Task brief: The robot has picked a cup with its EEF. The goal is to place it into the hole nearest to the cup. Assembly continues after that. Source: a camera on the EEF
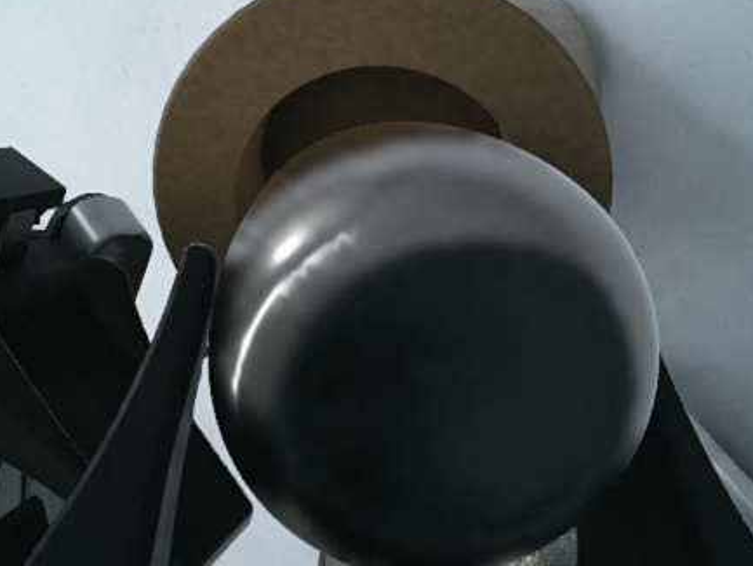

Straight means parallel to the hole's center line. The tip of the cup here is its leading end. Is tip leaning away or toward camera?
away
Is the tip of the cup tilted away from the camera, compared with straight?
Yes
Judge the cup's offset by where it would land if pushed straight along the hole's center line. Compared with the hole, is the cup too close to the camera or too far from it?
Too far
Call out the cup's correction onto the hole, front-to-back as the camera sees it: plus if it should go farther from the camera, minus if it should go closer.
-8.5 mm
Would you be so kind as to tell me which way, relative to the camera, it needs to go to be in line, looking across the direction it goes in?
Toward the camera
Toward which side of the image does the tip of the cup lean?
Left
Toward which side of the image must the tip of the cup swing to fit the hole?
Right
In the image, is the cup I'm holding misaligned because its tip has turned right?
No
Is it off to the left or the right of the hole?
right
